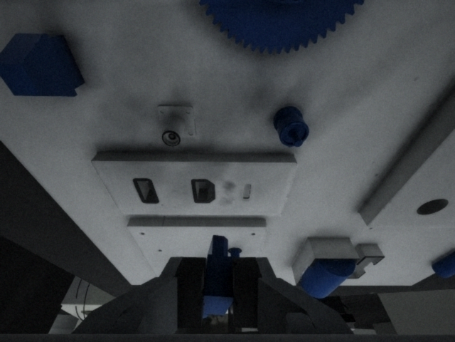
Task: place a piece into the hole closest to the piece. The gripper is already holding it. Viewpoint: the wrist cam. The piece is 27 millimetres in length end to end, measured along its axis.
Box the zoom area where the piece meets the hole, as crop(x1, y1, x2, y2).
crop(120, 160, 300, 340)
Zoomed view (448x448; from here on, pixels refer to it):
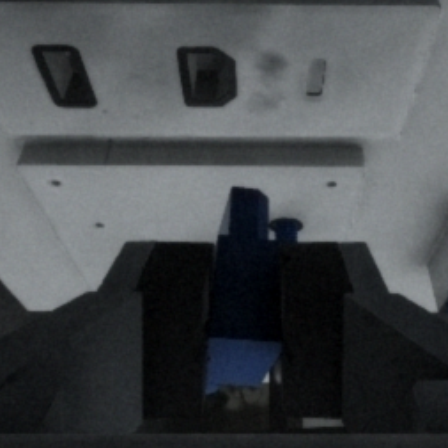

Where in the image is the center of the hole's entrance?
(208, 78)

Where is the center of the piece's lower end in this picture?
(243, 212)

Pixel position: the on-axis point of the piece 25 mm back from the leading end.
(238, 350)

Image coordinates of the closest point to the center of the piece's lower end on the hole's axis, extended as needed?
(193, 207)

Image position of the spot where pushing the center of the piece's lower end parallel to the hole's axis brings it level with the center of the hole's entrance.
(248, 84)

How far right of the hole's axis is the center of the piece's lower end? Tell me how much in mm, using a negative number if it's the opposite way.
+10

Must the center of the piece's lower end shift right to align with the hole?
No

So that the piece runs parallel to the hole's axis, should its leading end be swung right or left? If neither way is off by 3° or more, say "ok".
ok

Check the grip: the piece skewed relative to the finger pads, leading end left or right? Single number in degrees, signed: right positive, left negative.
0

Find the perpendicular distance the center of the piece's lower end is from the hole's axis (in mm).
10 mm
